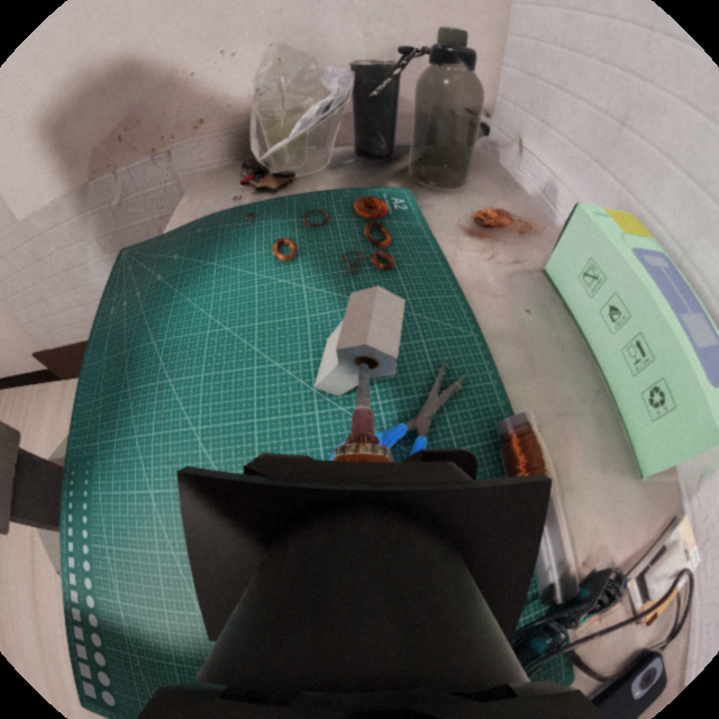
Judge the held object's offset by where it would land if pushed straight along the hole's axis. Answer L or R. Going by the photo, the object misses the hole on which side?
L
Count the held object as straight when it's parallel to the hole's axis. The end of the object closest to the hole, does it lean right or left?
It leans left.
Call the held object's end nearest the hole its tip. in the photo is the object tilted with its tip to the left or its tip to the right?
left
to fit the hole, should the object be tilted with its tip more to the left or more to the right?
right
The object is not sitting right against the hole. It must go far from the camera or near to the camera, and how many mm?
Far from the camera, by 5.6 mm.
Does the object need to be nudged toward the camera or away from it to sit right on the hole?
Away from it
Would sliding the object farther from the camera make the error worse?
No
